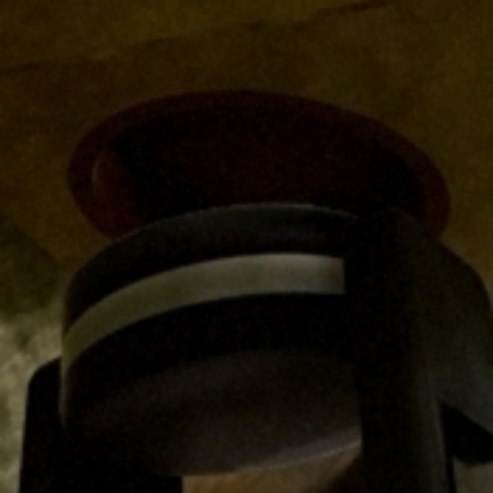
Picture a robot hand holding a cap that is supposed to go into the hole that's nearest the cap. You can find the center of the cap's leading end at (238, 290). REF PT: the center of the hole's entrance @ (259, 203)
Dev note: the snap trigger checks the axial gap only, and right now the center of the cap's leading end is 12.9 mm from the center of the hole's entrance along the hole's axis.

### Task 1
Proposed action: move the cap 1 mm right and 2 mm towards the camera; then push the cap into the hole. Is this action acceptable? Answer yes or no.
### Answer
No. That move goes the wrong way. Swing the cap's tail end 12 degrees left, pivoting on its leading end. Shift the cap 1 mm right and 2 mm away from the camera. Then slide it straight in.
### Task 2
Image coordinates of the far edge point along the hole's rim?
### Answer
(249, 277)
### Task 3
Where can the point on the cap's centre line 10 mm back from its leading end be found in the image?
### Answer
(246, 373)
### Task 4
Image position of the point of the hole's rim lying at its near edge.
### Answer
(270, 108)
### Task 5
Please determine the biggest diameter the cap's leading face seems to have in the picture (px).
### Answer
344 px
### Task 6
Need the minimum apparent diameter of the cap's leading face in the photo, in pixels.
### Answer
157 px
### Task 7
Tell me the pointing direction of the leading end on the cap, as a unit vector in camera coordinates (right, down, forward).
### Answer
[-0.14, -0.76, 0.63]
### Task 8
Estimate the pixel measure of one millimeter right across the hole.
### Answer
7.9
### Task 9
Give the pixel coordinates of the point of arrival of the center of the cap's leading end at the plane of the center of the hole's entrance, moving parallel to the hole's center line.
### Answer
(250, 194)
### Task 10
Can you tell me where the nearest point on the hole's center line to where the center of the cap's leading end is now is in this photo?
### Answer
(248, 299)
